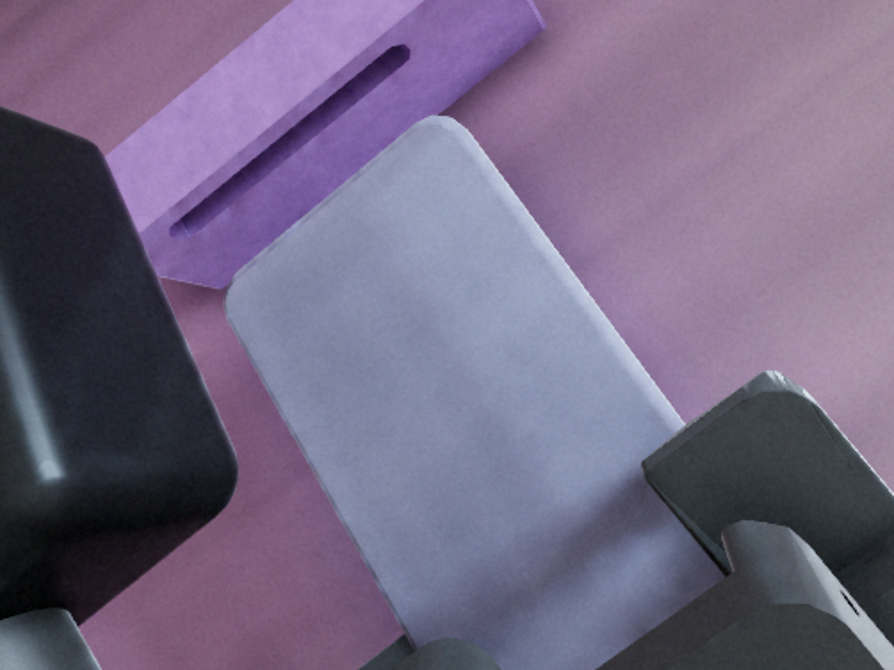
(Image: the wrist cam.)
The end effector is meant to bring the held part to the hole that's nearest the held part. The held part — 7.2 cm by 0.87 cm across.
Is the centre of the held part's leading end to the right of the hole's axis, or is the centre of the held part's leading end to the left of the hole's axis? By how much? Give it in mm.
0.3 mm right
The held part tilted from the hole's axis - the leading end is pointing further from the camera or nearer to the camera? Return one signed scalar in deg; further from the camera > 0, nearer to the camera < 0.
-4
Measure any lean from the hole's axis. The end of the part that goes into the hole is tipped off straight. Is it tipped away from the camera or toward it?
toward
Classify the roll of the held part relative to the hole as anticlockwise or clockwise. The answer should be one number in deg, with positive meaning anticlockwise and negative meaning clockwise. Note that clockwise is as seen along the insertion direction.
+5
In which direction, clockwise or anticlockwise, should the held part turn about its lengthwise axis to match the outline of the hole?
Clockwise
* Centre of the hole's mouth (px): (289, 143)
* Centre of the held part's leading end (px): (327, 200)
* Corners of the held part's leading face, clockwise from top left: (218, 283), (428, 108), (438, 114), (234, 284)
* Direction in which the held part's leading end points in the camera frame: [-0.56, -0.76, 0.32]
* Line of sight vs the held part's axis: 68 deg
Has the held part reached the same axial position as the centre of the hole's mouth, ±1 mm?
No
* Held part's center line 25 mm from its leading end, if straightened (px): (382, 285)
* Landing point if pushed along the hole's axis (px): (290, 142)
